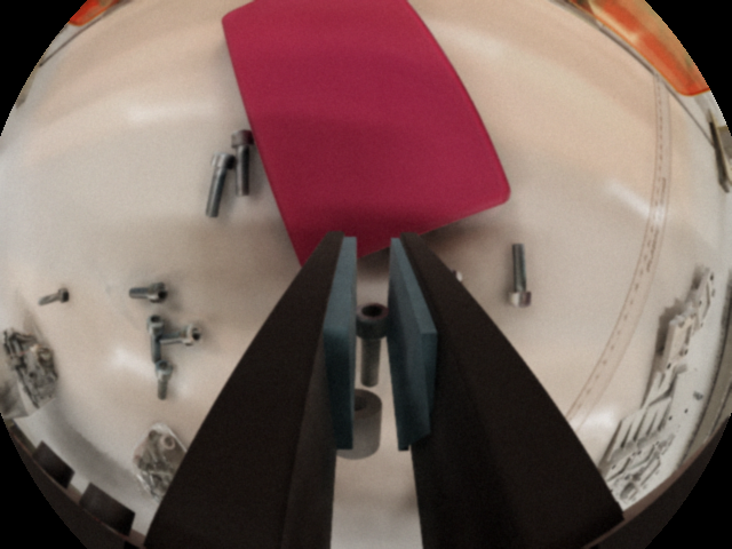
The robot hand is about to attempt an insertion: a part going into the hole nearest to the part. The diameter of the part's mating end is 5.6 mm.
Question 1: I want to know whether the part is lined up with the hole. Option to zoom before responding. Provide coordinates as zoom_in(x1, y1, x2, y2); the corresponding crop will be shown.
zoom_in(280, 300, 430, 450)
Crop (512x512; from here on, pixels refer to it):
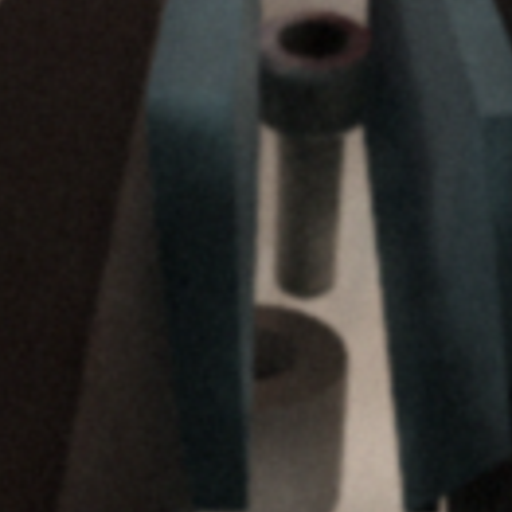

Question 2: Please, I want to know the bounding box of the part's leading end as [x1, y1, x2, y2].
[274, 259, 335, 303]

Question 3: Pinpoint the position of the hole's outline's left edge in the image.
(202, 351)

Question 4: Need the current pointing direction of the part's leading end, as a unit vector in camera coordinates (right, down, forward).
[-0.02, 0.92, 0.40]

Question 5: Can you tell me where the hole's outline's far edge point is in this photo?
(252, 326)

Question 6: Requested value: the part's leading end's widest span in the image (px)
61

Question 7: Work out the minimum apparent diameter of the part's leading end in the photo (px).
43

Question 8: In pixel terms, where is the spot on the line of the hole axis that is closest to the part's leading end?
(251, 327)

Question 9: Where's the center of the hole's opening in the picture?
(251, 352)

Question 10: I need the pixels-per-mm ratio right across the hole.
11.9

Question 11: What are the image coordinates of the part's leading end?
(305, 281)

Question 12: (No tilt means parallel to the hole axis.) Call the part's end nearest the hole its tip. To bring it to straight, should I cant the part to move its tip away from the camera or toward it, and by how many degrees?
Tip toward the camera, 15.9°

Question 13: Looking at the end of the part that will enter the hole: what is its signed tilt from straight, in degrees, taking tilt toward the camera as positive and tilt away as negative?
-15.9°

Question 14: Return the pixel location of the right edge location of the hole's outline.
(300, 353)

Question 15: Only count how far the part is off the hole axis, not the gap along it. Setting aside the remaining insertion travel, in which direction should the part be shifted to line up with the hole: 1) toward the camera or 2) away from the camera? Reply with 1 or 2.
1

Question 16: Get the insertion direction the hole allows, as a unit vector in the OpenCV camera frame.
[-0.02, 0.99, 0.13]

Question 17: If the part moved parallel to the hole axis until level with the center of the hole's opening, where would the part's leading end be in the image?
(304, 304)
